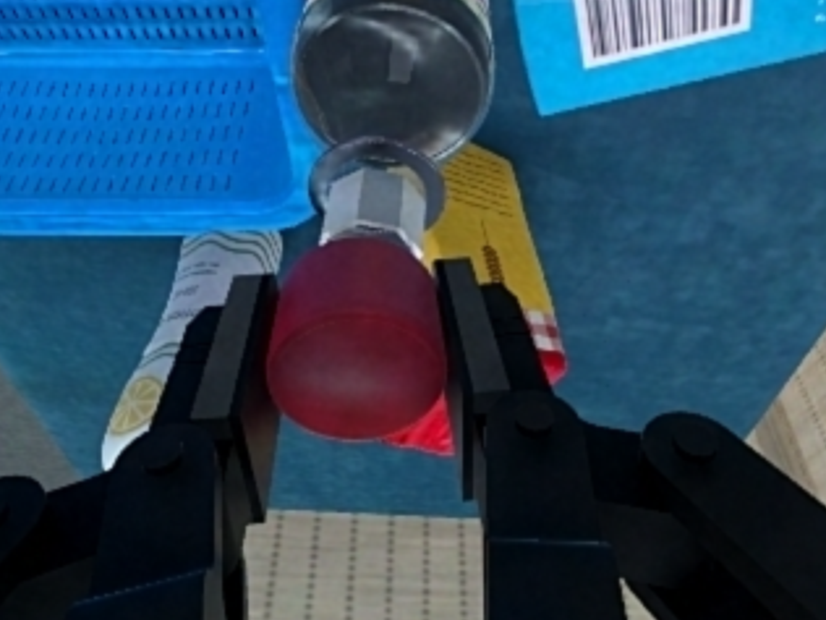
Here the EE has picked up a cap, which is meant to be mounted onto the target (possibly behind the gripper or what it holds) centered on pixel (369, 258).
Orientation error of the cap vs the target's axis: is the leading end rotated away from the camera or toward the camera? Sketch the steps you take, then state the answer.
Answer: If it were straight, the cap would be seen about 51° from end-on
It's seen about 37° from end-on
Its back end leans 51 - 37 = 14° toward the camera, so its leading end points away from the camera
Answer: away

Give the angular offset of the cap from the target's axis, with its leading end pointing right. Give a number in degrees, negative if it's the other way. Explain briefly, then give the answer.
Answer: Leading end at (359, 304)
20 mm back along its center line: (357, 379)
If it were straight, that would be at (347, 397)
The difference has a component of 8.0 px right
At about 6.11 px/mm, that's 8.0 / 6.11 = 1.3 mm
Its back end leans asin(1.3 / 20) = 4° that way, so its leading end points left
Answer: -4

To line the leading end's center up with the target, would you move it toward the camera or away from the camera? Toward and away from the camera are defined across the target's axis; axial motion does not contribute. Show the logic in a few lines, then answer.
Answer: Leading end at (359, 304), target at (369, 258)
Gap along the axis ≈ 22.7 mm
Pushed straight on, it lands at (370, 220)
Its miss has a component of 37.6 px toward the camera
Scale that way ≈ 3.2 px/mm
Offset = 37.6 / 3.2 = 11.8 mm
Answer: away

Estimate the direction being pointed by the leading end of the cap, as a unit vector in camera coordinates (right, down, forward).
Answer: [-0.07, -0.51, 0.86]

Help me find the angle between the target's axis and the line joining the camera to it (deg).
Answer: 47 degrees
